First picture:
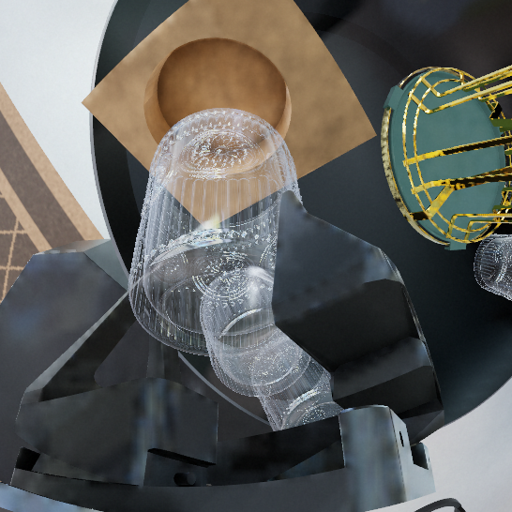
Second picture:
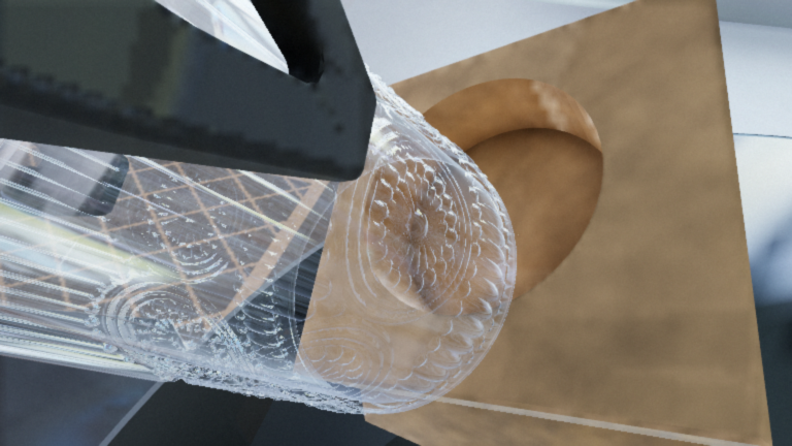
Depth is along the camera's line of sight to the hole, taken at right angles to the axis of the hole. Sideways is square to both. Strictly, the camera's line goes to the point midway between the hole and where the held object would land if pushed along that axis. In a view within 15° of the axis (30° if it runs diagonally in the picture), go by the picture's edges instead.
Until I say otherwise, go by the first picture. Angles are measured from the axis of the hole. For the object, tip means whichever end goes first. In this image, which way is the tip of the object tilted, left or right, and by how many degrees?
Left, 5 degrees
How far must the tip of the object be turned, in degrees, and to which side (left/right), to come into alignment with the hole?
5 degrees, right
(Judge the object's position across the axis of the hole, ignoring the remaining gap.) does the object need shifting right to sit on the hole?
no
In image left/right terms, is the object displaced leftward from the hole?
No
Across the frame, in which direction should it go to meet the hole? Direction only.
left
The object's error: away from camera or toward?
Away from the camera.
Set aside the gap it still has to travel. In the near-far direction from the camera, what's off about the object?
It's too far from the camera.
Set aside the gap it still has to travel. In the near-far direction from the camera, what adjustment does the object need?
Move it nearer the camera.
